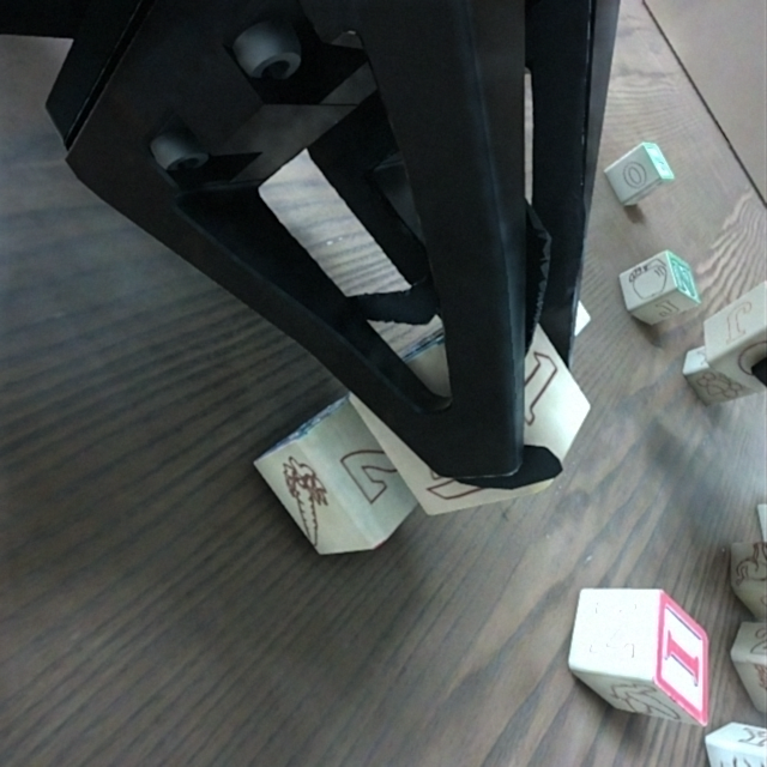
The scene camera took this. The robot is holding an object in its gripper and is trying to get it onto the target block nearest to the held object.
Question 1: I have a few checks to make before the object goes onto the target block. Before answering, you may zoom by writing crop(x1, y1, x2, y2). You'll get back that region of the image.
crop(210, 230, 580, 600)
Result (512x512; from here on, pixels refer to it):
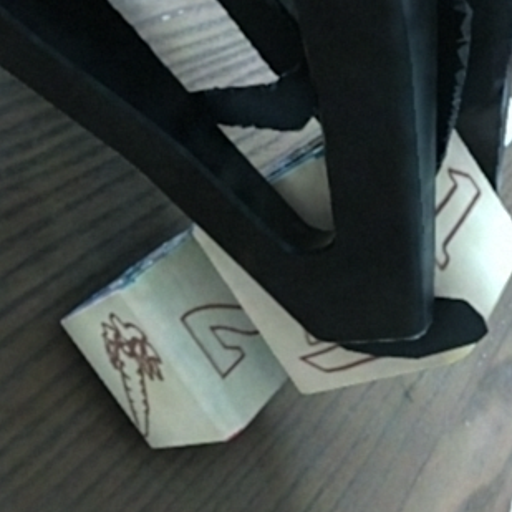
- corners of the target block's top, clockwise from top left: (125, 282), (235, 199), (328, 332), (237, 438)
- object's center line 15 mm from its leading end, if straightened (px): (354, 237)
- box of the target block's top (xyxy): [125, 199, 328, 438]
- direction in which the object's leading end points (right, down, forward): [-0.61, 0.35, 0.71]

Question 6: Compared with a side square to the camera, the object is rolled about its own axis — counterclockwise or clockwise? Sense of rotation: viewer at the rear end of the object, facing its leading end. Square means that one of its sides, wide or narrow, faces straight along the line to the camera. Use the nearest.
counterclockwise
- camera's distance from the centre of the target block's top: 11.1 cm
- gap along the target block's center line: 11.2 mm
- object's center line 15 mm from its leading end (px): (359, 235)

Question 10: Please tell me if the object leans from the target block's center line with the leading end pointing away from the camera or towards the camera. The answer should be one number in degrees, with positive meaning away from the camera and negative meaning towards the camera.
-4

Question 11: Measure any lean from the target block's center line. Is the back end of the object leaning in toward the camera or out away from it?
away

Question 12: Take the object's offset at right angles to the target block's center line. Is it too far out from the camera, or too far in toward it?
Too far out from the camera, 5.5 mm.

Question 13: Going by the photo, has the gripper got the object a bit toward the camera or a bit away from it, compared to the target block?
A bit away from the camera, 5.5 mm.
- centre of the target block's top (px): (236, 310)
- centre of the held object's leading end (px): (291, 265)
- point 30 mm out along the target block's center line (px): (359, 263)
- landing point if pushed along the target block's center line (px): (251, 281)
